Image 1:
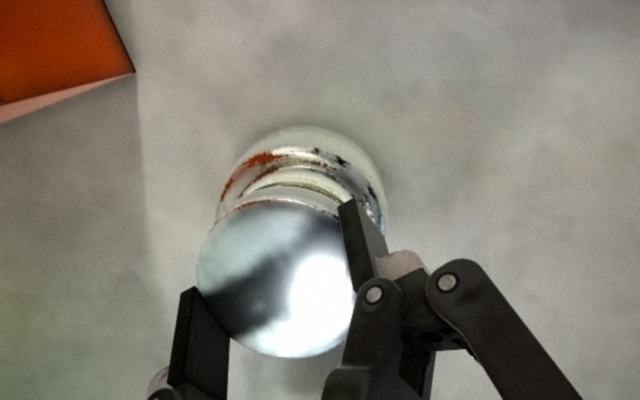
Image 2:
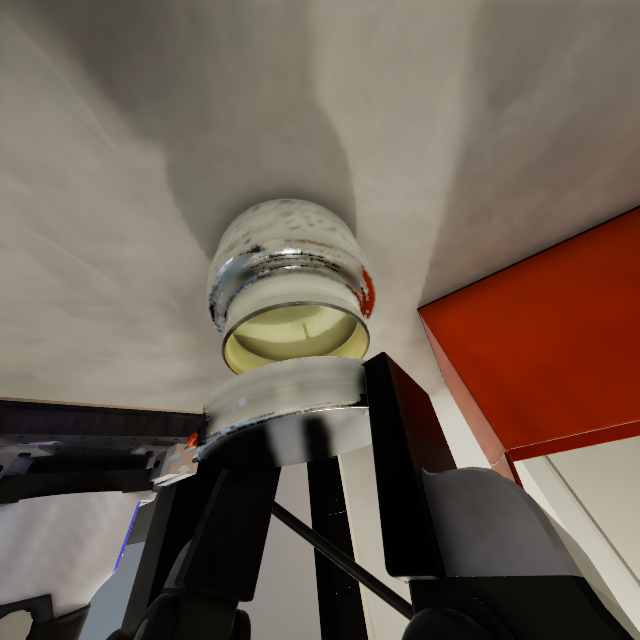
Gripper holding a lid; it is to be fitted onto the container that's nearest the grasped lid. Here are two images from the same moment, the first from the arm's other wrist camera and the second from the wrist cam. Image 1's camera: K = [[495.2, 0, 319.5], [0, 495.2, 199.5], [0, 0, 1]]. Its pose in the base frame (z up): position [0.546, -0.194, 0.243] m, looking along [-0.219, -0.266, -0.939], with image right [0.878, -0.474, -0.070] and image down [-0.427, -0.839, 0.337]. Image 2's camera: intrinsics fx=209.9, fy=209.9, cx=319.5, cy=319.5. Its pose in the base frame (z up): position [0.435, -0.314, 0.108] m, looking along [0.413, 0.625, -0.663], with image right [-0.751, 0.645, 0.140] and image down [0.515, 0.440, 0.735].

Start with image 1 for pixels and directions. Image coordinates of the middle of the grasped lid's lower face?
(289, 266)
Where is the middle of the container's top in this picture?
(293, 250)
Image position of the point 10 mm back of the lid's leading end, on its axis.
(284, 279)
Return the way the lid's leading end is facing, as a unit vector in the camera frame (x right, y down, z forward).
[0.10, -0.33, 0.94]
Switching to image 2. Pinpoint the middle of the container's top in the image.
(299, 355)
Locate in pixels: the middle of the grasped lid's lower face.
(303, 404)
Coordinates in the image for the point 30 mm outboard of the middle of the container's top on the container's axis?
(307, 437)
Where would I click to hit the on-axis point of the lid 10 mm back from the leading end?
(307, 435)
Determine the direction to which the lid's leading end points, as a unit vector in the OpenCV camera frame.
[-0.17, -0.73, 0.66]
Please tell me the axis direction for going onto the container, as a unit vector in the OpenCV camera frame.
[-0.14, -0.74, 0.66]
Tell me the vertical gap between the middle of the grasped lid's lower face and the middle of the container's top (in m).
0.019 m
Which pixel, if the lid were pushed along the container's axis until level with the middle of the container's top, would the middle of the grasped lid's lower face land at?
(299, 359)
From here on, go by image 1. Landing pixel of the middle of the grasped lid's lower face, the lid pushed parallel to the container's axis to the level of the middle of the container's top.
(295, 245)
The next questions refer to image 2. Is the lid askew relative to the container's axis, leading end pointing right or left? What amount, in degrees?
left, 2°
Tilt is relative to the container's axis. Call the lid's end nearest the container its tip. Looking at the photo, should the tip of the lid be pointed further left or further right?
It should be pointed further right.
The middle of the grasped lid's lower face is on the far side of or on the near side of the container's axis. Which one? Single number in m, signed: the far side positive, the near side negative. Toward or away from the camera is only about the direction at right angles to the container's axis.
0.002
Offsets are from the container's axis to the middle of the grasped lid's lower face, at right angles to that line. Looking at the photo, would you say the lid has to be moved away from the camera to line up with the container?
No
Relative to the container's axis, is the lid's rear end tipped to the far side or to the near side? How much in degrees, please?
0°
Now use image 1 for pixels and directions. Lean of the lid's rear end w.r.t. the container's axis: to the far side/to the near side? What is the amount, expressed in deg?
0°
